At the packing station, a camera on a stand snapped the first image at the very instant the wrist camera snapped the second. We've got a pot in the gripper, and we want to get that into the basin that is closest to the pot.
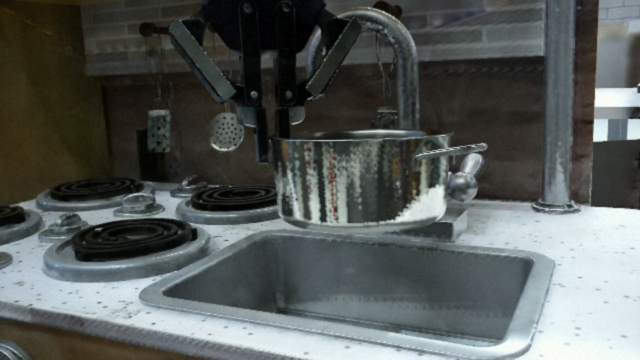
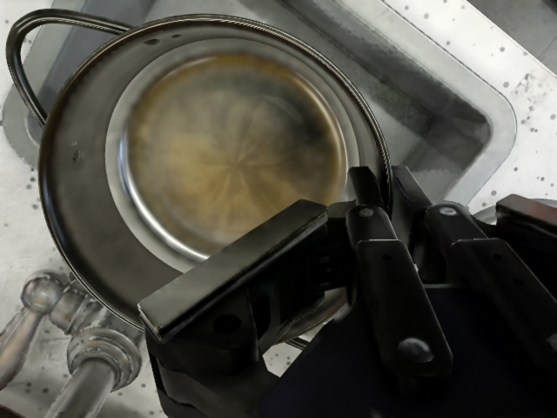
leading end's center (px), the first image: (361, 220)
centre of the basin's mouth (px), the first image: (354, 275)
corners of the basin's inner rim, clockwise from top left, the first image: (151, 295), (270, 232), (536, 256), (500, 349)
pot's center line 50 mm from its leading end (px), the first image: (360, 150)
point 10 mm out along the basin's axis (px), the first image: (353, 261)
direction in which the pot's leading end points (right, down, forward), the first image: [0.03, 0.99, 0.12]
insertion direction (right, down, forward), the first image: [0.04, 0.98, 0.19]
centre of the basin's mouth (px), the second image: (258, 130)
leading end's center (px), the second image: (235, 164)
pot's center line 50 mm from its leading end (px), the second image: (219, 196)
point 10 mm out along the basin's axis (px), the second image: (257, 132)
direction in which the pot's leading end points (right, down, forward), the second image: [0.03, -0.35, 0.94]
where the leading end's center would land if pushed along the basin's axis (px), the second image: (241, 153)
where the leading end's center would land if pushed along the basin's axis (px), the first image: (363, 268)
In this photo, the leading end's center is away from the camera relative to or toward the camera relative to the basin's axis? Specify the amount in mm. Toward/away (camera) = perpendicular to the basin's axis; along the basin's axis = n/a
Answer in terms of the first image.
away, 15 mm
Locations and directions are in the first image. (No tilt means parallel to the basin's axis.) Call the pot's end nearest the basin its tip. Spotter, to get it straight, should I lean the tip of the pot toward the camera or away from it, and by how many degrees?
Away from the camera, 3.7°
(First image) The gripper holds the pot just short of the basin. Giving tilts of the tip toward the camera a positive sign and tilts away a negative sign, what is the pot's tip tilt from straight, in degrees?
+3.7°
